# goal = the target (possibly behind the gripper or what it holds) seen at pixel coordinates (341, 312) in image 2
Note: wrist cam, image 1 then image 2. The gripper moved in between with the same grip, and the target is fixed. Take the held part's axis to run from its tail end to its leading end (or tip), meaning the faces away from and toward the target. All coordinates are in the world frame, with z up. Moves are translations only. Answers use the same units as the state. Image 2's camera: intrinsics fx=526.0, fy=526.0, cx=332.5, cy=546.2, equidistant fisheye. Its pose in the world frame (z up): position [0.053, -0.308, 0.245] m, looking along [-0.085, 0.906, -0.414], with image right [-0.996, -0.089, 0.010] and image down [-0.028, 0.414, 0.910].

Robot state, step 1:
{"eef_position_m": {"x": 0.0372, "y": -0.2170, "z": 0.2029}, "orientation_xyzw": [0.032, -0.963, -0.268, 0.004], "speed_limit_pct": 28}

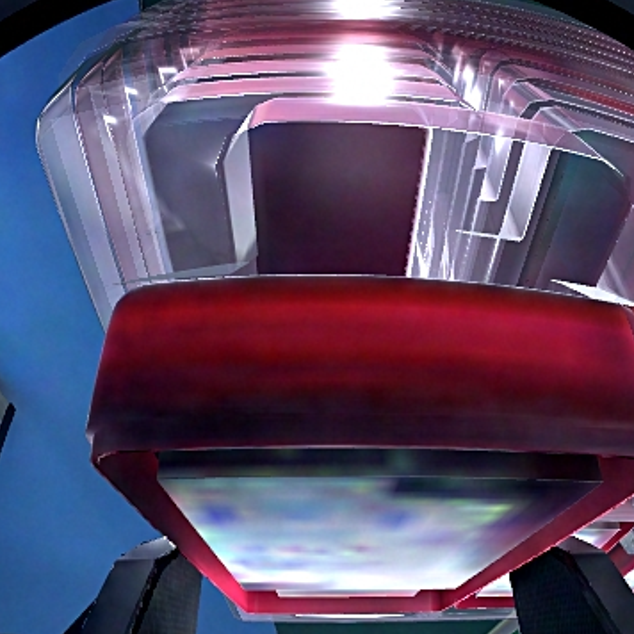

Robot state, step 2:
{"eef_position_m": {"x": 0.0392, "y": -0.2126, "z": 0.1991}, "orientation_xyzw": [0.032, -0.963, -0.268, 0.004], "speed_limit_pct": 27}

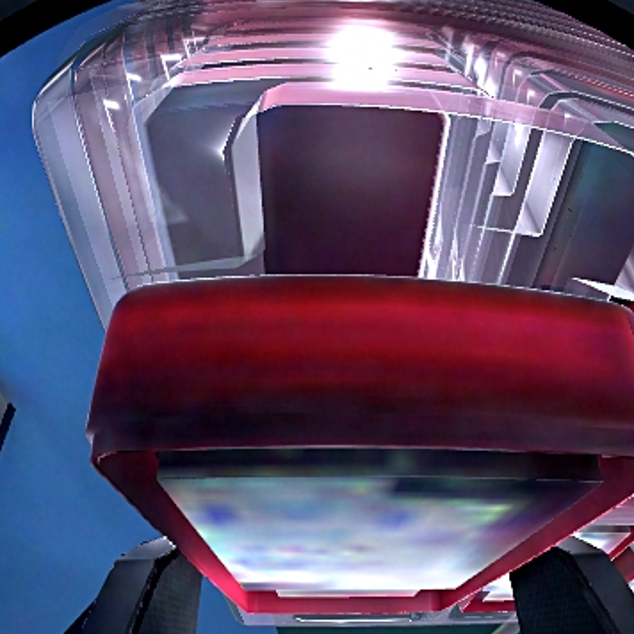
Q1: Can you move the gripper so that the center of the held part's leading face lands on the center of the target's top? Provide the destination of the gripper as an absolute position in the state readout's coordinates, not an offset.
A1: {"x": 0.0413, "y": -0.2127, "z": 0.1504}
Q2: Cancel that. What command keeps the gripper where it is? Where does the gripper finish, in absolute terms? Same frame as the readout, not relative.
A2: {"x": 0.0392, "y": -0.2126, "z": 0.1991}
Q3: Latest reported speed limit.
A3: 27%
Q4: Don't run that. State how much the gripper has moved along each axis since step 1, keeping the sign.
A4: {"x": 0.0020, "y": 0.0044, "z": -0.0038}
